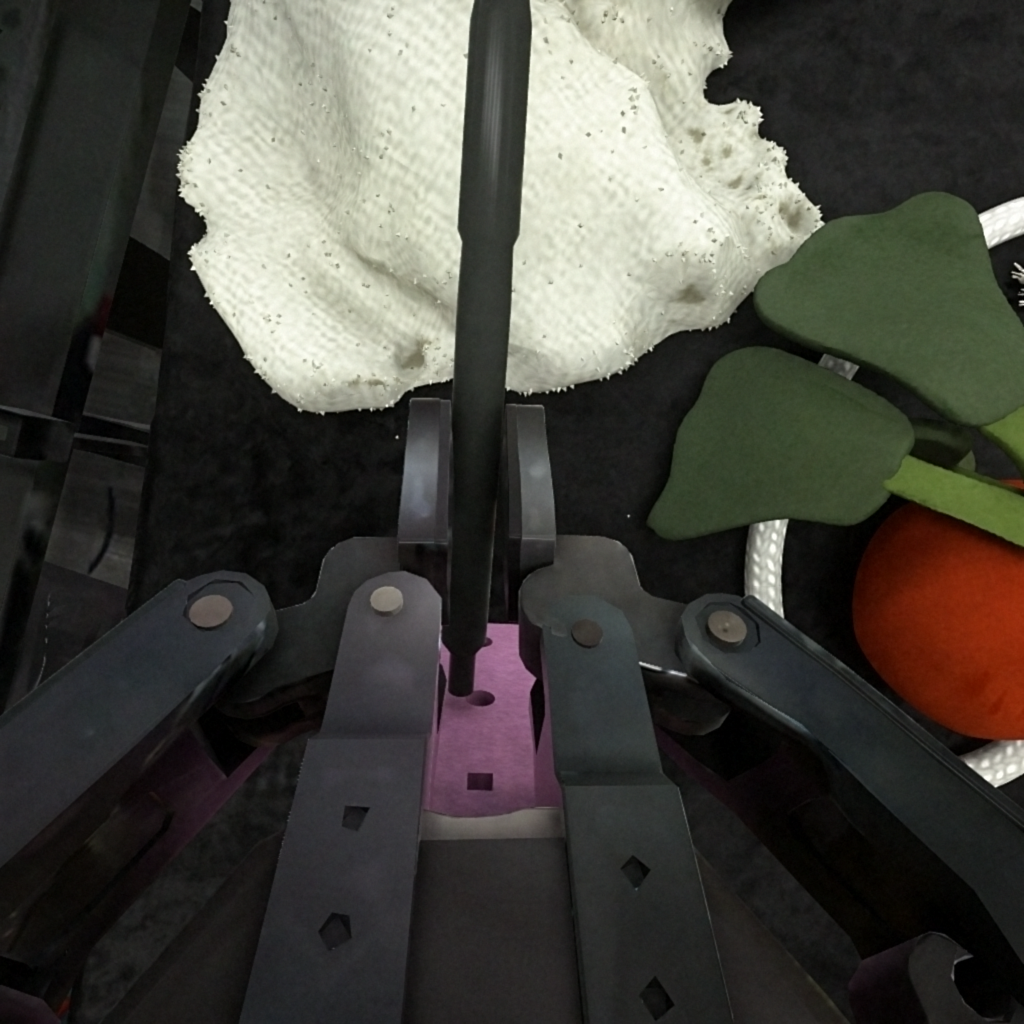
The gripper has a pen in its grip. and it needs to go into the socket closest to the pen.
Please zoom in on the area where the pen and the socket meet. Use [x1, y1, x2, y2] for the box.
[360, 540, 560, 740]
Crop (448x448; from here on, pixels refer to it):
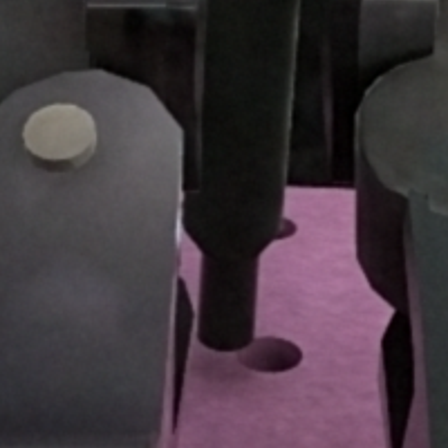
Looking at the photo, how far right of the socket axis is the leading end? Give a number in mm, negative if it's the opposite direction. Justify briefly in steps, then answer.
Leading end at (225, 333), socket at (269, 354)
Gap along the axis ≈ 4.1 mm
Pushed straight in, it lands at (223, 369)
Its miss has a component of 45.0 px left
Scale that way ≈ 9.64 px/mm
Offset = 45.0 / 9.64 = 4.7 mm
So: -4.7
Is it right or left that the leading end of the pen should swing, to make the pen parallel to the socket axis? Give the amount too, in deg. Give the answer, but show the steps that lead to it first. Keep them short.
Leading end at (225, 333)
30 mm back along its center line: (241, 68)
If it were straight, that would be at (240, 56)
The difference has a component of 2.8 px right
At about 10.48 px/mm, that's 2.8 / 10.48 = 0.3 mm
Its rear end leans asin(0.3 / 30) = 1° that way, so its leading end points left
So: 1 degree right
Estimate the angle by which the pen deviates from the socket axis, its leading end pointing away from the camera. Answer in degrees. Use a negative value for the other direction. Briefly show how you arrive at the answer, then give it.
Leading end at (225, 333)
30 mm back along its center line: (241, 68)
If it were straight, that would be at (240, 56)
The difference has a component of 10.3 px toward the camera
At about 3.62 px/mm, that's 10.3 / 3.62 = 2.8 mm
Its rear end leans asin(2.8 / 30) = 5° that way, so its leading end points away from the camera
So: 5
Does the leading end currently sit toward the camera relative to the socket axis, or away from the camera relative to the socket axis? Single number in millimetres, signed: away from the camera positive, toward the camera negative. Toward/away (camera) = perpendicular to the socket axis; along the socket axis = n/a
-3.2
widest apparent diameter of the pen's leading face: 59 px
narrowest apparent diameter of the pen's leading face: 36 px
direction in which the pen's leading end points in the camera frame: [-0.08, 0.93, 0.35]
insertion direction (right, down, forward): [-0.07, 0.96, 0.26]
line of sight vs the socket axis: 59 degrees
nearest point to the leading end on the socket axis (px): (271, 319)
